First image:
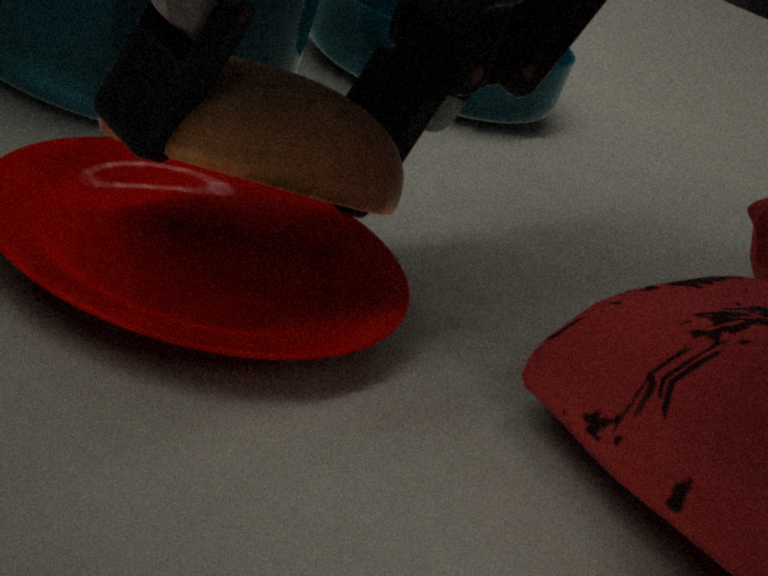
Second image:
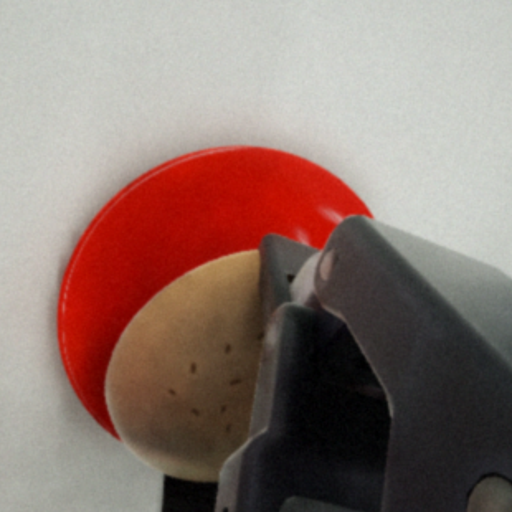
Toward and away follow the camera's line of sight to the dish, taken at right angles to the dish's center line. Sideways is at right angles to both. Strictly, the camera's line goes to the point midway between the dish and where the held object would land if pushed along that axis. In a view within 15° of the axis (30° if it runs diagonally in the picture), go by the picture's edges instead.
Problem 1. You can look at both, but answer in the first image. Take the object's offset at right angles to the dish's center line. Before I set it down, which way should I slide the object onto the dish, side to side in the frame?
Left
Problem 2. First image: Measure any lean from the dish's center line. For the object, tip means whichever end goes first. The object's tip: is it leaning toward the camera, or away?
toward
